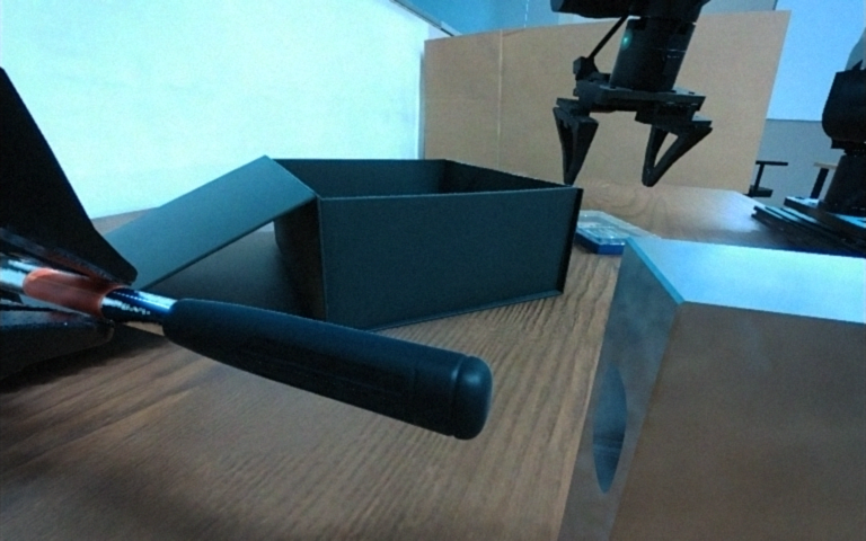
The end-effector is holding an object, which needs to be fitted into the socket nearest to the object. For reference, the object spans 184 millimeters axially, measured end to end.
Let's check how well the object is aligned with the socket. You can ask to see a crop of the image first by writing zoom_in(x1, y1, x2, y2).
zoom_in(200, 51, 690, 541)
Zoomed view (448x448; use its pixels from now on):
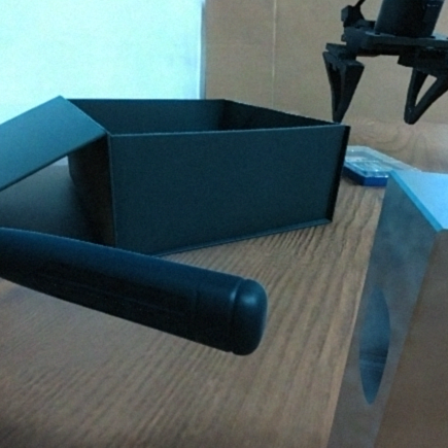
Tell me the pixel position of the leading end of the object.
(264, 322)
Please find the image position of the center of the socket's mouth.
(372, 342)
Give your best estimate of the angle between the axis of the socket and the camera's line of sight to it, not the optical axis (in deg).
76 degrees
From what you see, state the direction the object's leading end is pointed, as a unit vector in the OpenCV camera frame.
[0.93, 0.15, -0.32]
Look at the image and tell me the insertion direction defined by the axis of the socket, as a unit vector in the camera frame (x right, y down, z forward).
[0.97, 0.12, -0.19]
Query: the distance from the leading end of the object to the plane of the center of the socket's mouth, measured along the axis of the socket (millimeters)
21 mm
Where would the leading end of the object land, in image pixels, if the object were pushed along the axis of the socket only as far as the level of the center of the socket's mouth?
(372, 341)
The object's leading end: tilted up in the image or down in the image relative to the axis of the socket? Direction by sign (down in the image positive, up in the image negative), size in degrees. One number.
4
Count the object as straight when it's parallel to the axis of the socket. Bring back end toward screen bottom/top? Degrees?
Toward screen bottom, 4°
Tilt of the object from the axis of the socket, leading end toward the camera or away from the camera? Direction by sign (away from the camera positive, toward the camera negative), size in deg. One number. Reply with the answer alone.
-7
